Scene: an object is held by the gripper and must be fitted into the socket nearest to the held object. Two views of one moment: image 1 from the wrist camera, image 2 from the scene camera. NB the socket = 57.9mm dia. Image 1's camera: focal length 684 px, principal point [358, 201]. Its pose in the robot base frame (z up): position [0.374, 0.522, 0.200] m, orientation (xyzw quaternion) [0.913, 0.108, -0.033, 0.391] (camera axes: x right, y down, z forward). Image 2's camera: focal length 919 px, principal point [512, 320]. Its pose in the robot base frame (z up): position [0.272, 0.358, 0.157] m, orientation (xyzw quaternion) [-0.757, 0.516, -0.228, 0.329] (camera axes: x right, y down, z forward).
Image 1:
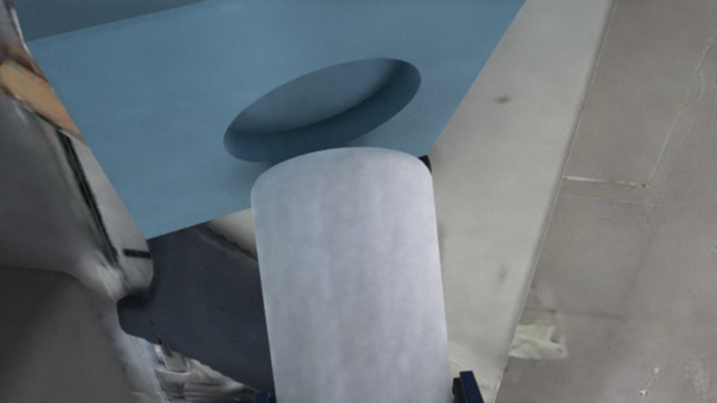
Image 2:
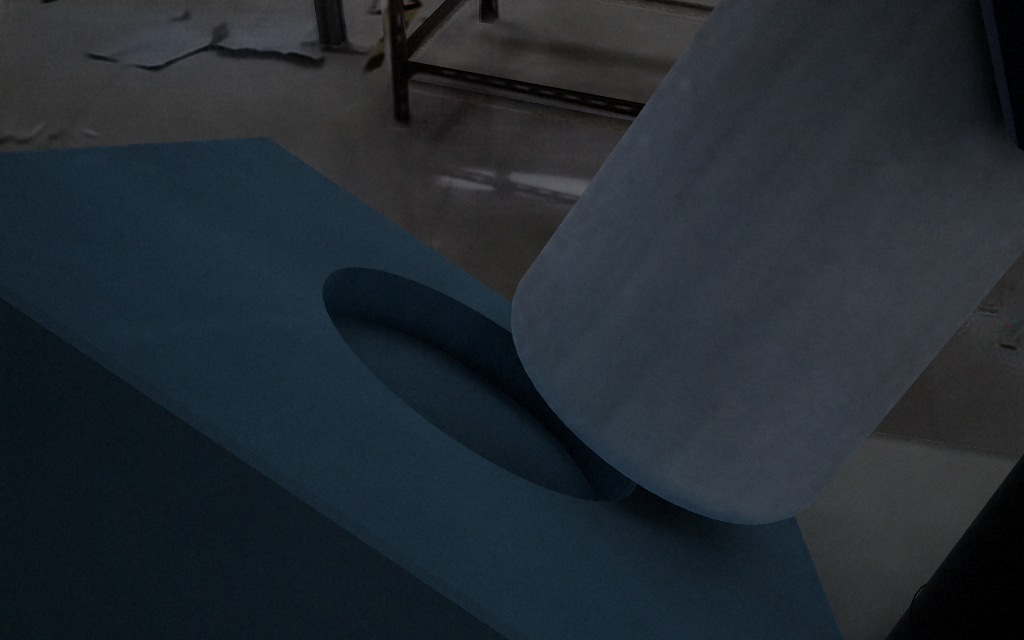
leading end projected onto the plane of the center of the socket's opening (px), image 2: [612, 451]
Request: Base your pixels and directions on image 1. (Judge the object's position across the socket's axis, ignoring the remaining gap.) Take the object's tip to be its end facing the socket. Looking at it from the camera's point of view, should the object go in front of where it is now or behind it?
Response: front
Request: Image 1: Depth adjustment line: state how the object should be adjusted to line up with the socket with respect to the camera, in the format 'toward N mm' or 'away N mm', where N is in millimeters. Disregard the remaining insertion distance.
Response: toward 24.2 mm
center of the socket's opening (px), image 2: [486, 374]
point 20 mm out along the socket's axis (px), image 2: [556, 271]
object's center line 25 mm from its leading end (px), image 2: [747, 275]
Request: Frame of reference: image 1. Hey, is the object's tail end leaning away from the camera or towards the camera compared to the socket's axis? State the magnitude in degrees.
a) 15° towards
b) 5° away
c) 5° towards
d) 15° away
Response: c
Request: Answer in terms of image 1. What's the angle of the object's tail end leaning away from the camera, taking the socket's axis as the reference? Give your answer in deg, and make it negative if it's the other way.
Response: -5
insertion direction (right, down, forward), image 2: [-0.55, 0.80, 0.25]
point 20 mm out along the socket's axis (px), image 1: [348, 179]
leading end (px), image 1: [340, 178]
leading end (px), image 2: [654, 395]
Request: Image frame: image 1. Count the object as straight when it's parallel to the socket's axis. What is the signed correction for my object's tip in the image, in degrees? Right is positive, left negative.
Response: -13°
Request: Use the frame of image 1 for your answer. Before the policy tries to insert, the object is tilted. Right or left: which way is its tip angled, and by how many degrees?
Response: Right, 13 degrees
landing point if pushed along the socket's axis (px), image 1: [327, 144]
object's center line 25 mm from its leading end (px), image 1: [349, 255]
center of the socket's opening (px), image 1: [324, 115]
